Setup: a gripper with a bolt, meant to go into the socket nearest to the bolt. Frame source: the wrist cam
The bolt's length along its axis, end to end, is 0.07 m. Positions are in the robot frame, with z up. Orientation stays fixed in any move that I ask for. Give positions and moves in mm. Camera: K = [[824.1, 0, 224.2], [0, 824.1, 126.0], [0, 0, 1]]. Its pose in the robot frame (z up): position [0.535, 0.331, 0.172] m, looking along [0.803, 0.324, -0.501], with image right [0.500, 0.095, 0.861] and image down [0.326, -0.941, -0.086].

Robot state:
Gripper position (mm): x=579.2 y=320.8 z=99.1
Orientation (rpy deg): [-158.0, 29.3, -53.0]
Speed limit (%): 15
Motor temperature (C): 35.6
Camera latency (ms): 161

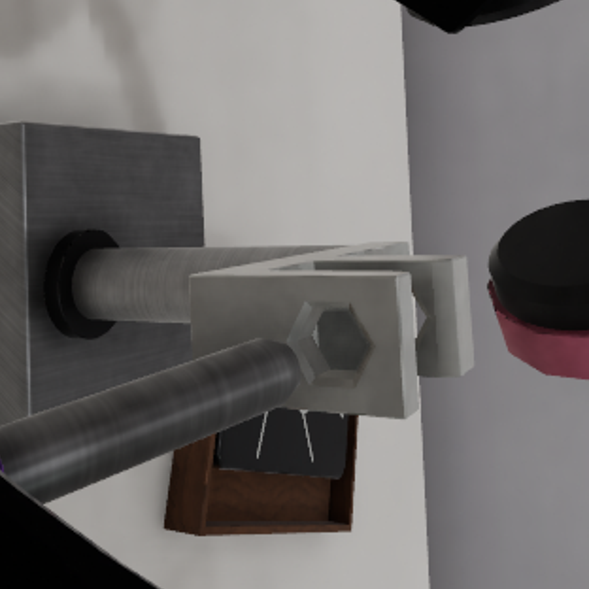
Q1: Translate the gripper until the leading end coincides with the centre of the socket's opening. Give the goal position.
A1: x=592.1 y=324.8 z=98.9

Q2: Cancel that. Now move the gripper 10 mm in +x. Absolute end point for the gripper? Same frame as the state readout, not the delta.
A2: x=589.2 y=320.8 z=99.1

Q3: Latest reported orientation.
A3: [-158.0, 29.3, -53.0]
